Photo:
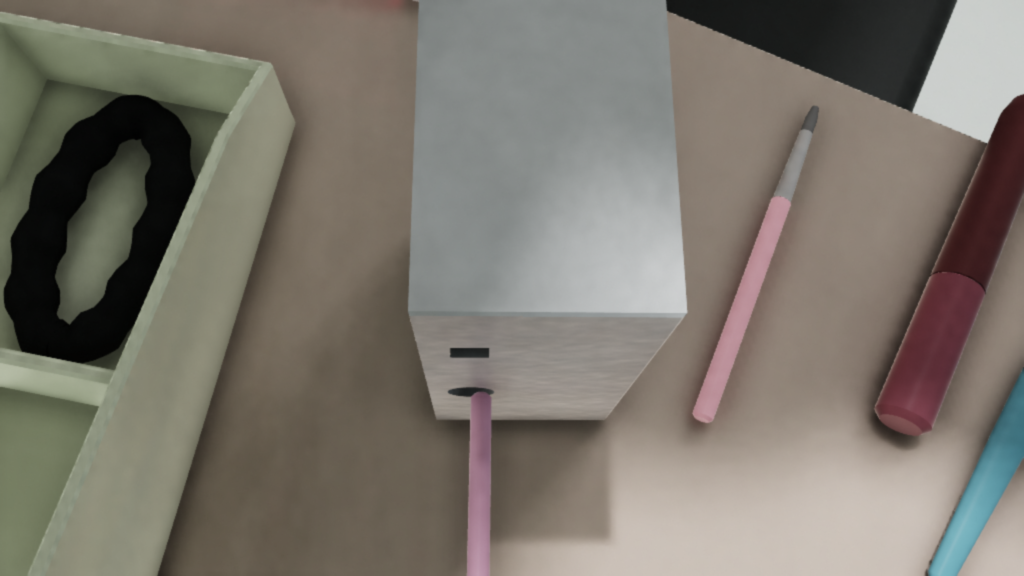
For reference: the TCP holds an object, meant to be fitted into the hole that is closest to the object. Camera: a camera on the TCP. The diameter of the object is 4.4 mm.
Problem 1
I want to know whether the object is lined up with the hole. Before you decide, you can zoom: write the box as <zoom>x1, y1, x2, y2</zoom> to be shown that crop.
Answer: <zoom>390, 350, 580, 540</zoom>
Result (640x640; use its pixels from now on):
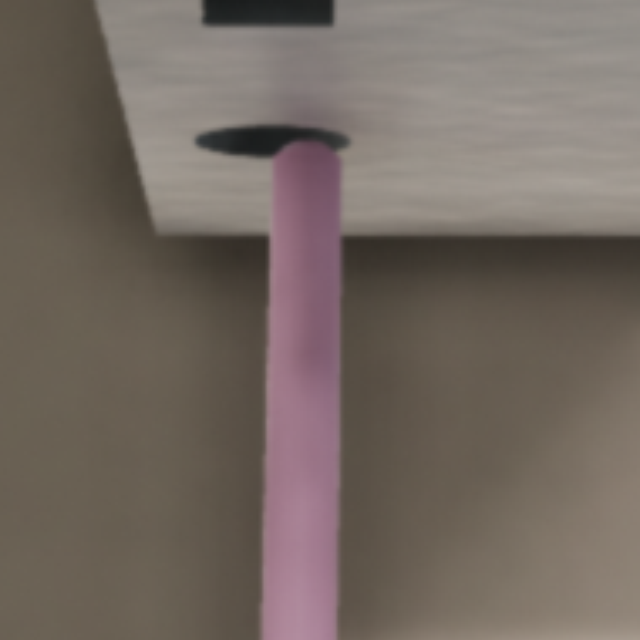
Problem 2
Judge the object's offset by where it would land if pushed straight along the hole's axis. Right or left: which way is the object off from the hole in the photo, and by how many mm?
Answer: Right, 2.2 mm
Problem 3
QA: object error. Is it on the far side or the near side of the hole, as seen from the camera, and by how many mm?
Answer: Near side, 4.3 mm
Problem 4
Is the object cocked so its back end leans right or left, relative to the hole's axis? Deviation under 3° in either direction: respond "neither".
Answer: neither
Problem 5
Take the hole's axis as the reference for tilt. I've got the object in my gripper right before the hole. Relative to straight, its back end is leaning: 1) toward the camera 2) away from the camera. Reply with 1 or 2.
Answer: 1
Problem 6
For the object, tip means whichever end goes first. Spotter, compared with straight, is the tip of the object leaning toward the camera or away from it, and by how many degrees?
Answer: Away from the camera, 10.2°
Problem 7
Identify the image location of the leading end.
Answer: (307, 148)
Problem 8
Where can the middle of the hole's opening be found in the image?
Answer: (273, 141)
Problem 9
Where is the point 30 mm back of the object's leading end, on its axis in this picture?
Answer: (299, 630)
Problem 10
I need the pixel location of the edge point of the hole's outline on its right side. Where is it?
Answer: (351, 142)
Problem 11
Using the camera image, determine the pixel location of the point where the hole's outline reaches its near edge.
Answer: (272, 125)
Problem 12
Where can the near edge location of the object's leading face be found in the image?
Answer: (307, 135)
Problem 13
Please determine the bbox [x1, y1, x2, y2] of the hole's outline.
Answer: [194, 125, 351, 157]
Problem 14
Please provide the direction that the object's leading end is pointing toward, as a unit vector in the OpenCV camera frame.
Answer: [0.00, -0.88, 0.48]
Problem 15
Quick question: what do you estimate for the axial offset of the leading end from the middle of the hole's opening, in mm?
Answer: 1.3 mm
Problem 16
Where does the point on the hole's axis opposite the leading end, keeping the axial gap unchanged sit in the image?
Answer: (272, 161)
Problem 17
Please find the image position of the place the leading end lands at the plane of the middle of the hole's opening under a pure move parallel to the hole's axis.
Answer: (307, 128)
